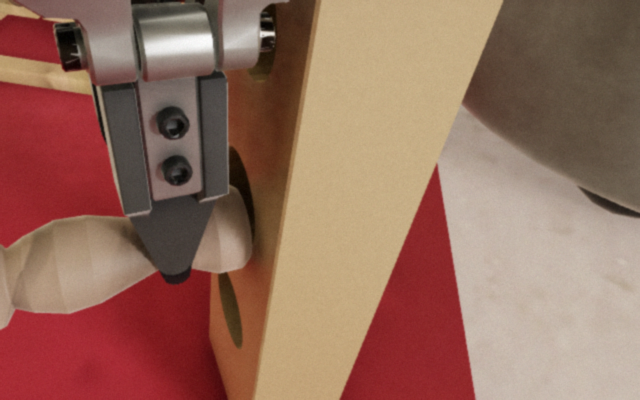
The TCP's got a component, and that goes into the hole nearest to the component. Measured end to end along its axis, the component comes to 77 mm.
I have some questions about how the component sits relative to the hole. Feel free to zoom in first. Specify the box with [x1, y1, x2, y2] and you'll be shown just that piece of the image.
[0, 20, 380, 400]
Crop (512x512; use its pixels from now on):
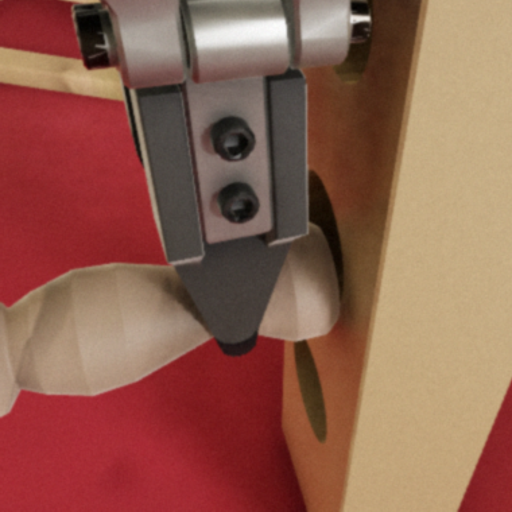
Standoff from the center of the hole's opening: 1.1 mm
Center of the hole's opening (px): (320, 238)
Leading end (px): (325, 273)
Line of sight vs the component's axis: 78°
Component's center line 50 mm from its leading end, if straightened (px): (41, 327)
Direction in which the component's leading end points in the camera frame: [0.92, -0.17, 0.36]
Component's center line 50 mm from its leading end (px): (42, 326)
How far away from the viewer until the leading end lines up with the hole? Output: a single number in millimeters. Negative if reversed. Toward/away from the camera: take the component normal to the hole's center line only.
3.0
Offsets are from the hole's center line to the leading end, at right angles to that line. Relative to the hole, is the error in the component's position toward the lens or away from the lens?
Toward the lens
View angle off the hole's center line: 76°
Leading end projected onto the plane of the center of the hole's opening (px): (330, 272)
